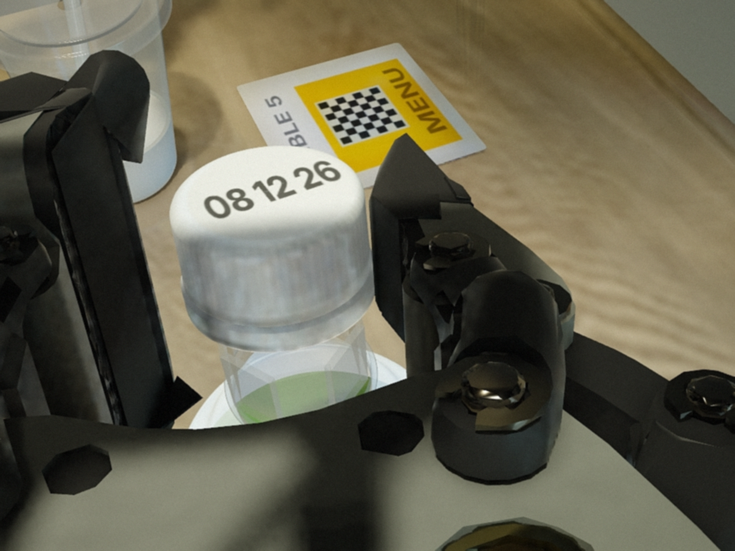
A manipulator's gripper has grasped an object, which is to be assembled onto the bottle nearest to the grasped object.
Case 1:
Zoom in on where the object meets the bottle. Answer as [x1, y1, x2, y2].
[150, 160, 430, 440]
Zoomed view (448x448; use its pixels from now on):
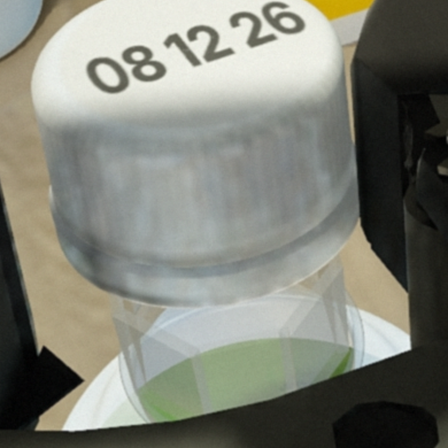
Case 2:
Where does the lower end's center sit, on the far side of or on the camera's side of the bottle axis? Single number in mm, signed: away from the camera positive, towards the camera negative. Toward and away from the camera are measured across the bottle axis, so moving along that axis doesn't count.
1.7
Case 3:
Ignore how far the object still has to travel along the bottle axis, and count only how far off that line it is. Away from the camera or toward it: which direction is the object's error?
Away from the camera.
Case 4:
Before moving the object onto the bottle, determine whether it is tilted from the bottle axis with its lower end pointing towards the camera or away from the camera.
Towards
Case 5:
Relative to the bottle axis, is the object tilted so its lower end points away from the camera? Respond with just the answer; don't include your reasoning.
No
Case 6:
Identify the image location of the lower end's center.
(211, 214)
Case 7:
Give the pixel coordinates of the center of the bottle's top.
(220, 253)
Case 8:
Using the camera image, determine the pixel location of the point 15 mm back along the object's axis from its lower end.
(193, 99)
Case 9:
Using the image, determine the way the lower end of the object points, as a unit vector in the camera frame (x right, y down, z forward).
[0.06, 0.77, 0.63]
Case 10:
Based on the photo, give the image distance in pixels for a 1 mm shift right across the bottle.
9.3
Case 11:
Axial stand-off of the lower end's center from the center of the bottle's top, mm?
4.8 mm
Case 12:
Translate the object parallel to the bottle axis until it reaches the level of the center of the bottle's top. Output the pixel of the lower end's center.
(216, 241)
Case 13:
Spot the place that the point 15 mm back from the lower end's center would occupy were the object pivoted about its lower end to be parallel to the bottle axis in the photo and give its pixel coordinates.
(193, 119)
